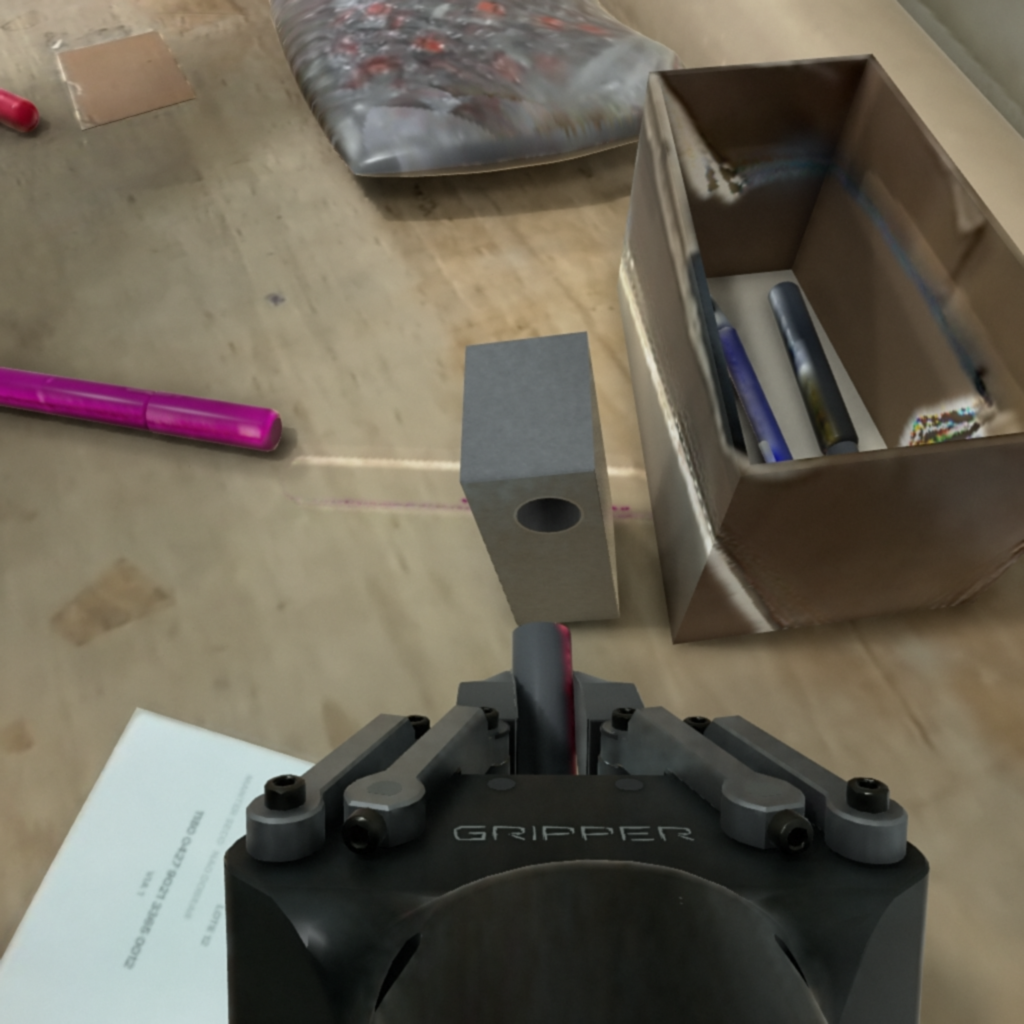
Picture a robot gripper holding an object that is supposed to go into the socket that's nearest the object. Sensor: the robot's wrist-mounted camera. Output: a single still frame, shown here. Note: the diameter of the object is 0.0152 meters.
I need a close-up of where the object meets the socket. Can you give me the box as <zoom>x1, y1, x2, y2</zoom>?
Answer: <zoom>360, 410, 750, 800</zoom>
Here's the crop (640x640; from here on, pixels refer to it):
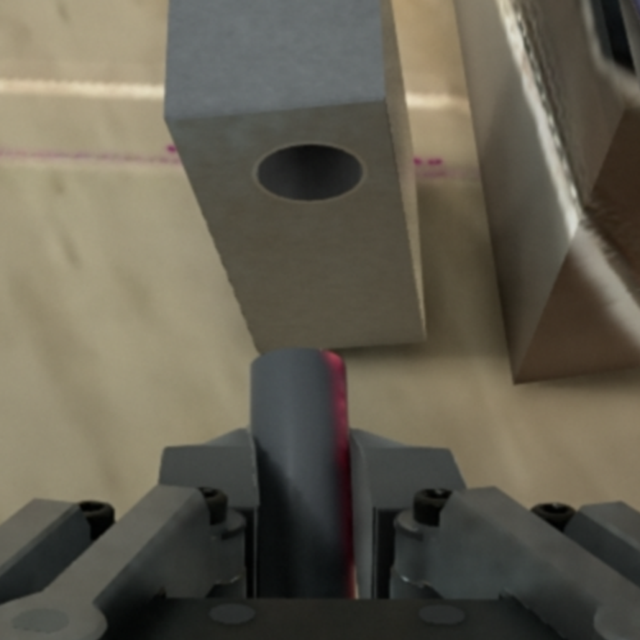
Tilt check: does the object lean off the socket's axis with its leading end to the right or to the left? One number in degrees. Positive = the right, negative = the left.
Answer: 0
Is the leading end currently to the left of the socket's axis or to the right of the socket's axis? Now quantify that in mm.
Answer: left, 2.5 mm
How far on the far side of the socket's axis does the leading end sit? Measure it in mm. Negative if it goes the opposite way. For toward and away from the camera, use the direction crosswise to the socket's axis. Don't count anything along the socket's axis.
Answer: 0.0
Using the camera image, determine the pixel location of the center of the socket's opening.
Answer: (309, 173)
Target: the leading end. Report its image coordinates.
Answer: (297, 369)
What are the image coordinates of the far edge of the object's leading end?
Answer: (298, 389)
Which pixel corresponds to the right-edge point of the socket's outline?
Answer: (363, 172)
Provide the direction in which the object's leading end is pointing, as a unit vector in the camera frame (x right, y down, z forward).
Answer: [0.00, -0.83, 0.55]
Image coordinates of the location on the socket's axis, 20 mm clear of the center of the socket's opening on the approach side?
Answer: (311, 276)
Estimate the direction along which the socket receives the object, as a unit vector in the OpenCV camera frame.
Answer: [0.01, -0.84, 0.54]
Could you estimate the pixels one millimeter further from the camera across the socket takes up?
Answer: 3.1
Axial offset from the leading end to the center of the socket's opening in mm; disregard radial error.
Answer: 36.4 mm
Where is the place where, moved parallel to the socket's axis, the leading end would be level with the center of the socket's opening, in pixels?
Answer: (294, 173)
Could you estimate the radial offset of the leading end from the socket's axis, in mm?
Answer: 2.5 mm
